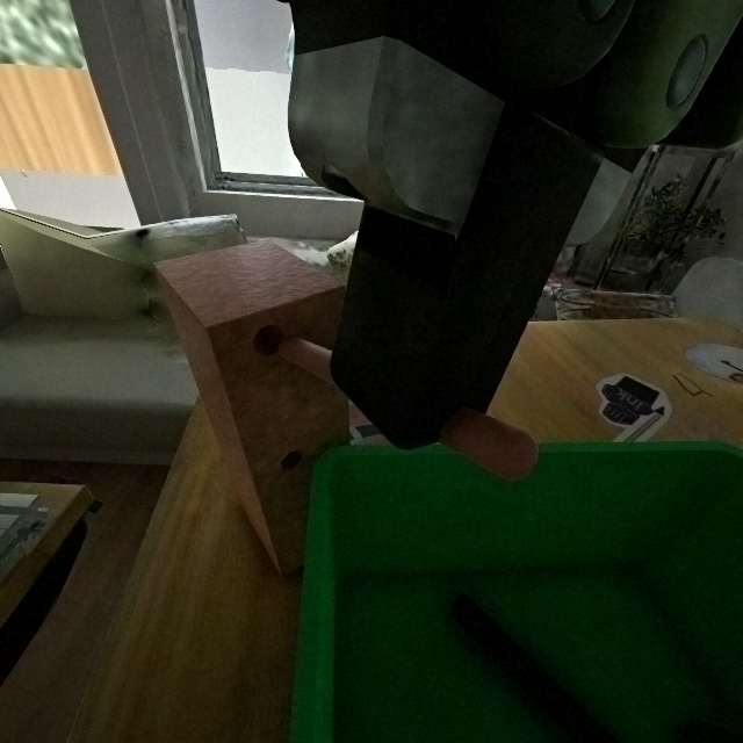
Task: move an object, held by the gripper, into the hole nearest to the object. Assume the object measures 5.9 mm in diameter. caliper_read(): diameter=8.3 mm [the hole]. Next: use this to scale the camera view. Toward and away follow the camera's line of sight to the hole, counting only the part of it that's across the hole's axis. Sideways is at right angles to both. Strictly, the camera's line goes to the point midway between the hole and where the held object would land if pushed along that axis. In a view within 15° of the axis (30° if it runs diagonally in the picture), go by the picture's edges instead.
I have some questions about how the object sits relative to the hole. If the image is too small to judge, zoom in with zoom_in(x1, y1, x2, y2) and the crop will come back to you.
zoom_in(240, 310, 360, 430)
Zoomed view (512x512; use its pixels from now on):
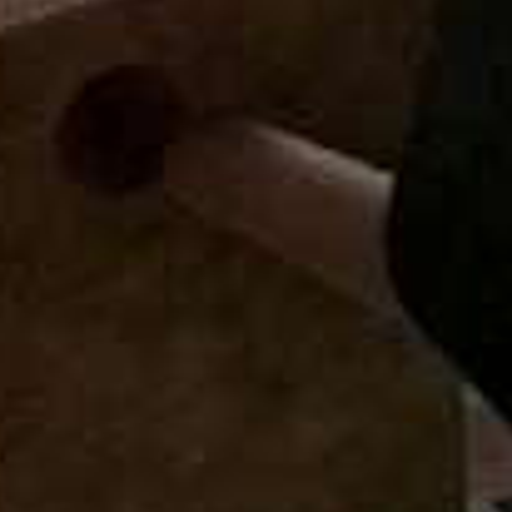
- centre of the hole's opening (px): [126, 130]
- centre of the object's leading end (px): [203, 153]
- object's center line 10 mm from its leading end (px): [278, 190]
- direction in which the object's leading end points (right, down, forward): [-0.58, -0.25, 0.77]
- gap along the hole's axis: 1 mm
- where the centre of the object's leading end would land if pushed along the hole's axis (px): [192, 143]
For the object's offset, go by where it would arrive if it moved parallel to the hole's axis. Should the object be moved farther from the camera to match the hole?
No
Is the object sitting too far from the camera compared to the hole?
Yes
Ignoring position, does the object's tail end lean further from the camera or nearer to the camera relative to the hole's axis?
nearer
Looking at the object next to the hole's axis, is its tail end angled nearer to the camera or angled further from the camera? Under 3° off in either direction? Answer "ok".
nearer
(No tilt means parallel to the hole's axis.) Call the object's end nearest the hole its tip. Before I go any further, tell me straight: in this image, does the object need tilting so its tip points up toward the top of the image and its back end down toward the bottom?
Yes
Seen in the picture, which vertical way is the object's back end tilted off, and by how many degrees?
Up, 7°
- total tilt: 16°
